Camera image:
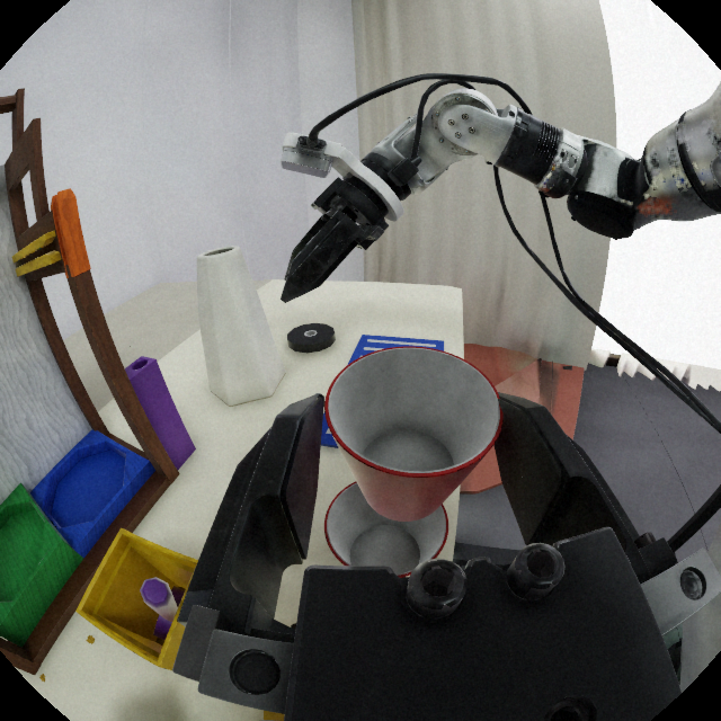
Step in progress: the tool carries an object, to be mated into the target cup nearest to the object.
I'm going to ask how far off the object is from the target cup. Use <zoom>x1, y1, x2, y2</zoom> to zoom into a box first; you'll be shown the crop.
<zoom>190, 340, 530, 680</zoom>
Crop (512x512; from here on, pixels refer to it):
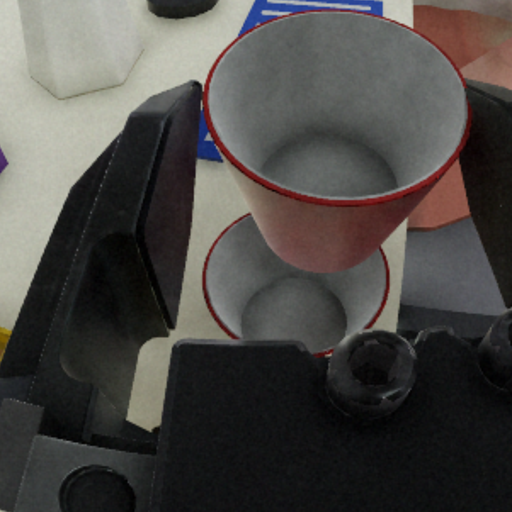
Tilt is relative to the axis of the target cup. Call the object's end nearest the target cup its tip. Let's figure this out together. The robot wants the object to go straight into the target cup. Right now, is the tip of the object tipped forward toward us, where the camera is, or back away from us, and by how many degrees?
Back away from us, 6 degrees.
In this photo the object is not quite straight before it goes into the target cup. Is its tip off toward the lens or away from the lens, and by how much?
Away from the lens, 6°
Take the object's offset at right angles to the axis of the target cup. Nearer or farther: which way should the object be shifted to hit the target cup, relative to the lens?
Nearer
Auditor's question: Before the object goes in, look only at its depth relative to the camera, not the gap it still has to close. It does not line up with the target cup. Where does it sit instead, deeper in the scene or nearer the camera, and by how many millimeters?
Deeper in the scene, 10.2 mm
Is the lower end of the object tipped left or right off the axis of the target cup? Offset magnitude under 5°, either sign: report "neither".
neither
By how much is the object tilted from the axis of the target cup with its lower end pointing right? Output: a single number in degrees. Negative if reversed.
-1
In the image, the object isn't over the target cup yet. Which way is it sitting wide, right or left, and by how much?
Right, 6.4 mm
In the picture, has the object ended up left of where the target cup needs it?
No
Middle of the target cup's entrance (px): (296, 273)
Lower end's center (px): (323, 215)
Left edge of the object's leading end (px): (259, 211)
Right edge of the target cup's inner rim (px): (384, 276)
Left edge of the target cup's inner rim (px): (209, 265)
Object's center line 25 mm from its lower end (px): (330, 163)
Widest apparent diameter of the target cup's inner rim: 176 px
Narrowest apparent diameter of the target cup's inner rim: 147 px
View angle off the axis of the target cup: 29°
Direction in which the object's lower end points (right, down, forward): [0.04, 0.79, 0.62]
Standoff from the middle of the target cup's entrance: 15.7 mm
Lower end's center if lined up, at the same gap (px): (297, 244)
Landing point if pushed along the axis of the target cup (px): (320, 245)
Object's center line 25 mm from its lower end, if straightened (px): (329, 154)
